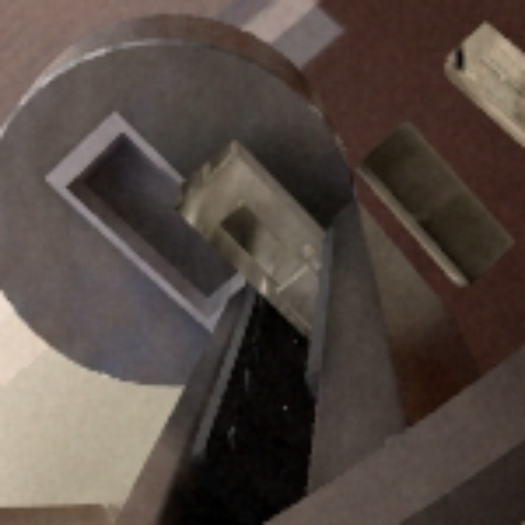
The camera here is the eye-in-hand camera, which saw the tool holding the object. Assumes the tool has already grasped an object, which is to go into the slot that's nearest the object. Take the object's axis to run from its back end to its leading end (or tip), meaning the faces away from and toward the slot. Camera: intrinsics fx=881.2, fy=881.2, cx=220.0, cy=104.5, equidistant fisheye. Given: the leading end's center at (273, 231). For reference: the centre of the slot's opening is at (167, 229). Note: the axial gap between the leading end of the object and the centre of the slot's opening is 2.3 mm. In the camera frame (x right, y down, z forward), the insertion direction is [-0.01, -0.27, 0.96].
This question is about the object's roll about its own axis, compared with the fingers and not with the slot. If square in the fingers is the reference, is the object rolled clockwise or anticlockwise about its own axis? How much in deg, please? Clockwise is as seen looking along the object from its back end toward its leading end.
1° anticlockwise
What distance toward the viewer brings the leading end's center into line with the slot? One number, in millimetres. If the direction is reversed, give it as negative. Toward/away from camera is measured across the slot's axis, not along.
0
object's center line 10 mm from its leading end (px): (278, 263)
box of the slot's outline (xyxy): [64, 131, 266, 319]
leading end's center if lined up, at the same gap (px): (166, 236)
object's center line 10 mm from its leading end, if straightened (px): (278, 262)
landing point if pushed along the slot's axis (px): (272, 224)
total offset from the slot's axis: 15 mm
